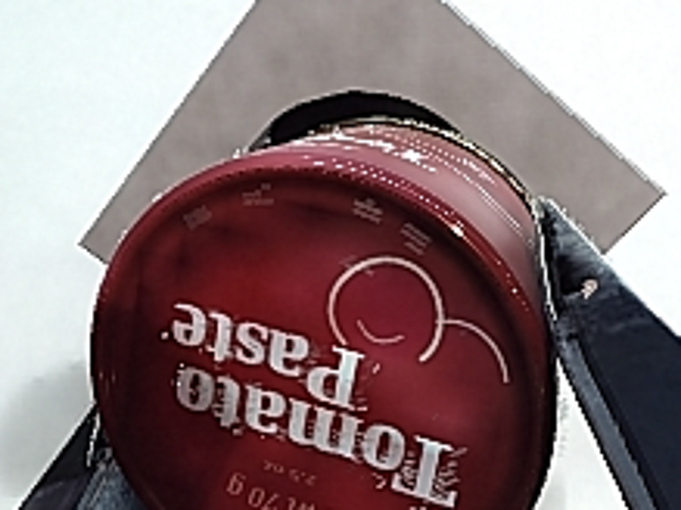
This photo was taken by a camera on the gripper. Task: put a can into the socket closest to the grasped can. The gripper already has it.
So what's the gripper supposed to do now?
Swing the can's rear end 10° right and 4° farther from the camera, pivoting on its leading end. Move the can 5.7 mm left and 3.1 mm farther from the camera. Then guide it straight in.
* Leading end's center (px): (382,292)
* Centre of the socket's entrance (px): (363,225)
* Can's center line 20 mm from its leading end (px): (347,337)
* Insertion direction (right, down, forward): [0.09, -0.30, 0.95]
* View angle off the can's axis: 22°
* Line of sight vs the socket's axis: 19°
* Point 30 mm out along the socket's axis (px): (348,280)
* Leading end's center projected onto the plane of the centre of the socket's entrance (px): (393,217)
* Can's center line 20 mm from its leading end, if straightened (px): (372,353)
